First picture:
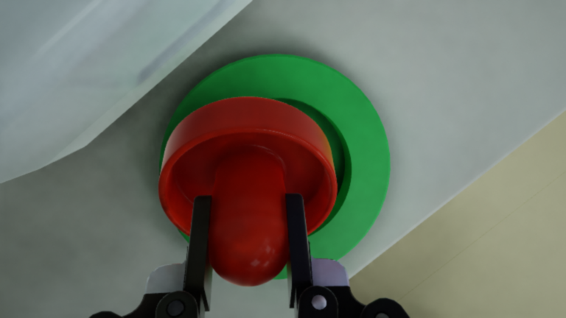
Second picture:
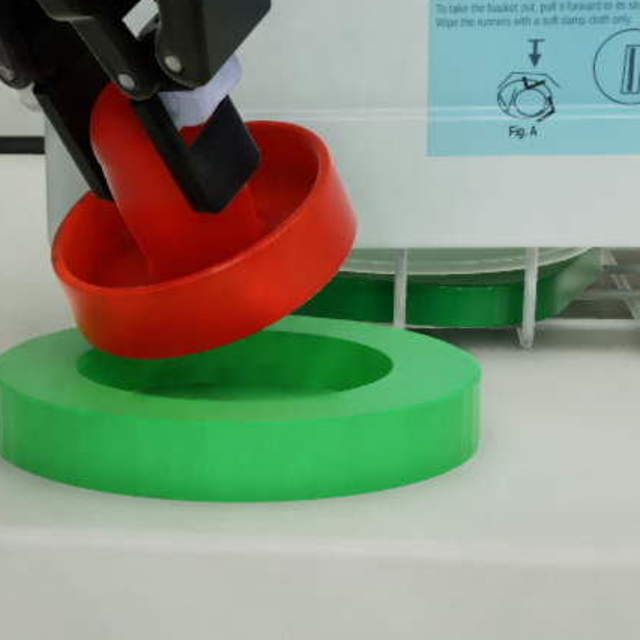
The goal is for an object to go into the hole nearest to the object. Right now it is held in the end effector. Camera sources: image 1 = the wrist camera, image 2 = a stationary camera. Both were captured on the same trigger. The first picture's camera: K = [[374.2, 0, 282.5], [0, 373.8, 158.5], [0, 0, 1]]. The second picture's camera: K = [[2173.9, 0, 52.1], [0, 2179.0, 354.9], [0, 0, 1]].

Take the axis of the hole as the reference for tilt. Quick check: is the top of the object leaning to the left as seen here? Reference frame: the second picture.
Yes.
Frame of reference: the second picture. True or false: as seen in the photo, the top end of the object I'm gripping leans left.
True
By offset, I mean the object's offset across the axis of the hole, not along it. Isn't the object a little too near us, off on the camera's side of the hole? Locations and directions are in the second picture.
No
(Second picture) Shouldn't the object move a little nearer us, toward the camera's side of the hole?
Yes
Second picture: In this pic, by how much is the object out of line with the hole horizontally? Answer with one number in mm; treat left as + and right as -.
+4 mm
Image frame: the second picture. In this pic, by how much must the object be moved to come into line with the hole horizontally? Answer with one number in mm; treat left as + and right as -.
-4 mm
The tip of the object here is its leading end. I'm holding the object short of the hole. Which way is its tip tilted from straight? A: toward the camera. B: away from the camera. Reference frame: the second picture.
B
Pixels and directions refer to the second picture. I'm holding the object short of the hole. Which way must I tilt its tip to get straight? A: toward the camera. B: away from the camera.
A
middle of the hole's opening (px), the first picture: [277, 173]
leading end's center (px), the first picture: [249, 166]
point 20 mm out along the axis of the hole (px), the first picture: [281, 184]
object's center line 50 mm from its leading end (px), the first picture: [249, 259]
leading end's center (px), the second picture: [215, 270]
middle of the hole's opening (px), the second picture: [233, 362]
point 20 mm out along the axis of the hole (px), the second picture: [233, 282]
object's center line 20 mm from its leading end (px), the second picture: [187, 204]
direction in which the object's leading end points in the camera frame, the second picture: [0.38, 0.78, 0.49]
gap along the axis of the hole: 20 mm
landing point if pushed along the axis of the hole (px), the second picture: [215, 348]
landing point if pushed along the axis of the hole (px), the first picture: [249, 157]
